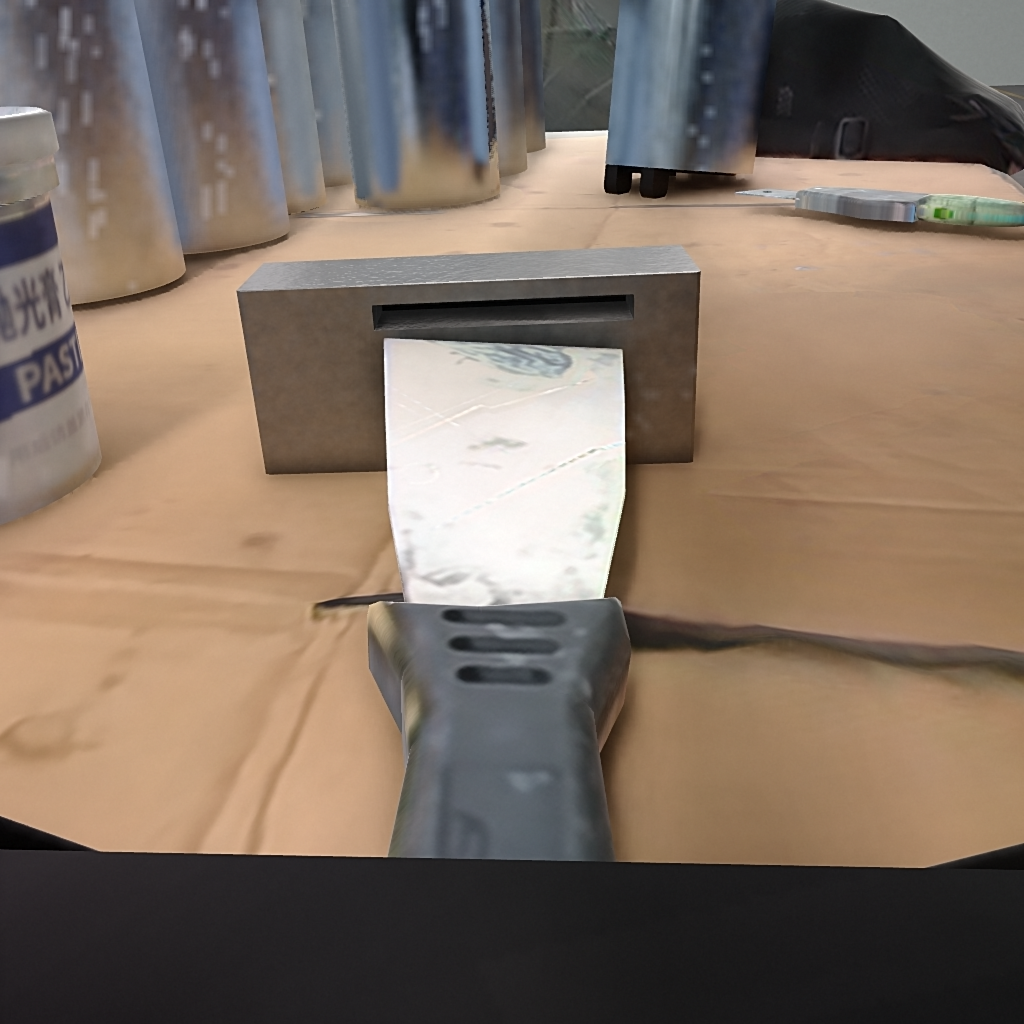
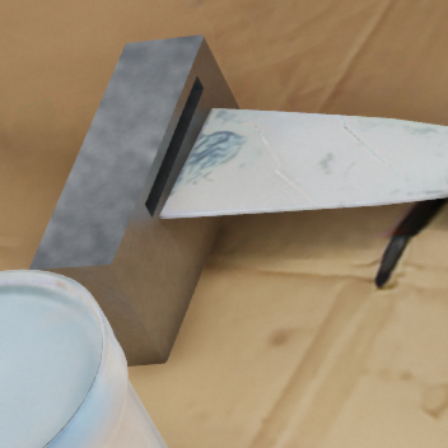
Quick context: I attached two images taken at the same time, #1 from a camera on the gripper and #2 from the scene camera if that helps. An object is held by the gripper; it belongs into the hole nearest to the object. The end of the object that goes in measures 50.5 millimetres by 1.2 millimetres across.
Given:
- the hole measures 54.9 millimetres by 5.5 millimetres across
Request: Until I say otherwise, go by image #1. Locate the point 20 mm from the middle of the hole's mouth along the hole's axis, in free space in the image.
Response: (503, 339)
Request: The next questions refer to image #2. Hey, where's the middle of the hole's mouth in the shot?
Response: (174, 145)
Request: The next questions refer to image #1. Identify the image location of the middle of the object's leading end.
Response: (503, 345)
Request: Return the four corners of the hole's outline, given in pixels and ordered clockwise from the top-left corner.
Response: (371, 305), (634, 294), (633, 320), (374, 331)
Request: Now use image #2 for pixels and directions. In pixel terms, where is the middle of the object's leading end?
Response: (186, 162)
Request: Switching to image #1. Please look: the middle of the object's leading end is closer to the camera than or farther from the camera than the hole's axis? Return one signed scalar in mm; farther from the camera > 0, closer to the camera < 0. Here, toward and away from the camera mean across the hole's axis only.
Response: +6.9
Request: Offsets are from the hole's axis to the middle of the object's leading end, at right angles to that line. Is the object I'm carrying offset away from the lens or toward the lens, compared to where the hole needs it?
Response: It's offset away from the lens.
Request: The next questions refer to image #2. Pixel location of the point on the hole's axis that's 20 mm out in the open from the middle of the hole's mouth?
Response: (235, 139)
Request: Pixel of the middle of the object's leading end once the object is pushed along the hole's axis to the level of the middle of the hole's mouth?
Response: (183, 162)
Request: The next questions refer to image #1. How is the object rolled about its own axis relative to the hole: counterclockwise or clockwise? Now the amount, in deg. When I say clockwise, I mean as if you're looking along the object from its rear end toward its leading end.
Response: clockwise, 5°
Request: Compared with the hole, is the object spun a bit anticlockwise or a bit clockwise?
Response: clockwise
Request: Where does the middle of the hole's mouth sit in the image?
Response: (503, 312)
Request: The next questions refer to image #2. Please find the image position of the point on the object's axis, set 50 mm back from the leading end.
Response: (345, 163)
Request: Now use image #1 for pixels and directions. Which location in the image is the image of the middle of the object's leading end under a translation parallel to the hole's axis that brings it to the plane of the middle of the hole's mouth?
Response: (503, 344)
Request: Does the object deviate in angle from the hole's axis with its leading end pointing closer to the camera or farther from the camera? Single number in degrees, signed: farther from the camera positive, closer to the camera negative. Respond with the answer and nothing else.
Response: -6
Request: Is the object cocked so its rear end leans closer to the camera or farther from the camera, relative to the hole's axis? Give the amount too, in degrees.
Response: farther, 6°
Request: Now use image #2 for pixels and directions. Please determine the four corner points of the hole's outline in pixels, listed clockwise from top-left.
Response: (197, 75), (203, 88), (152, 218), (144, 204)
